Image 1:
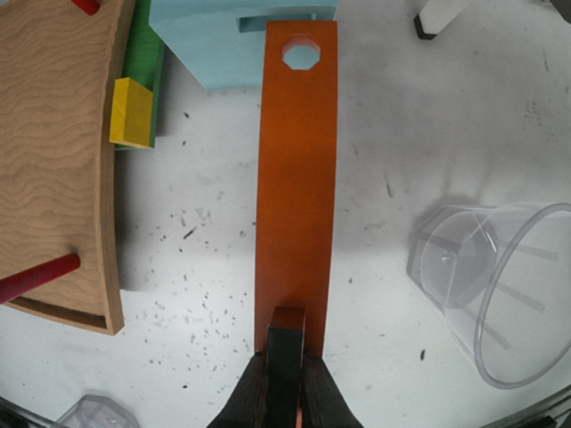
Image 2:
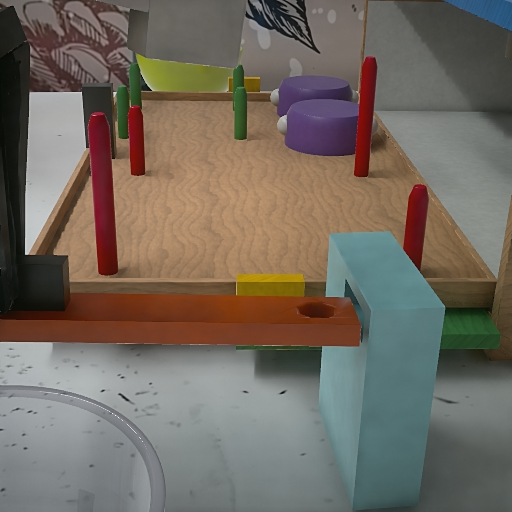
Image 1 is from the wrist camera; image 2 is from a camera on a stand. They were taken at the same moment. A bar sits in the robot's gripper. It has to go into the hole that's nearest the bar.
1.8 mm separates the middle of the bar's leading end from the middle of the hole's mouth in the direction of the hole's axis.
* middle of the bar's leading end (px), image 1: (302, 25)
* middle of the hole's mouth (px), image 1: (276, 22)
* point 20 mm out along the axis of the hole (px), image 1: (278, 72)
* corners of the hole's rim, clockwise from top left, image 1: (235, 18), (316, 13), (313, 29), (239, 33)
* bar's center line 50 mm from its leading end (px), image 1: (297, 164)
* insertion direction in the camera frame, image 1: [-0.06, -0.99, -0.11]
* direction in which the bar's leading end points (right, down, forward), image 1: [0.04, -0.99, -0.09]
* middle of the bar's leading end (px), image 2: (354, 321)
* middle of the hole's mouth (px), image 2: (353, 309)
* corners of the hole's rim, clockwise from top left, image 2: (345, 278), (364, 314), (362, 343), (343, 305)
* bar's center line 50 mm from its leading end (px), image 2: (206, 318)
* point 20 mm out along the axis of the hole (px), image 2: (297, 312)
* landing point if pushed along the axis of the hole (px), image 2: (360, 320)
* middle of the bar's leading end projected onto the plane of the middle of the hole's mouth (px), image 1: (301, 20)
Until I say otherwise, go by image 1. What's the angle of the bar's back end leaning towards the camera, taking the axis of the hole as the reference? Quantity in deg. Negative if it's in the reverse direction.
1
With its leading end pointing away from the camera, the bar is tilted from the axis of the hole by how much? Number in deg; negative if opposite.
1
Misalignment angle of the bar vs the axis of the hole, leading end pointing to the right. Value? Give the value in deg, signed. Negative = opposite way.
5
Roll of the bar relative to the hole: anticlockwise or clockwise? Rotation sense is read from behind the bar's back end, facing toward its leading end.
anticlockwise
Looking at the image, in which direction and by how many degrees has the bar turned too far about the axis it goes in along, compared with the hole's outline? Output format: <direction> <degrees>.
counterclockwise 6
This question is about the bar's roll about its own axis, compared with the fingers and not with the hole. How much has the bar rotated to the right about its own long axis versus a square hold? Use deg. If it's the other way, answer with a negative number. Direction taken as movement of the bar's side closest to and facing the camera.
-6
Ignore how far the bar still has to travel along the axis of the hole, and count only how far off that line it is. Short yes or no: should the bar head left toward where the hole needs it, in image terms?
Yes
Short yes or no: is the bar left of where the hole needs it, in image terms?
No
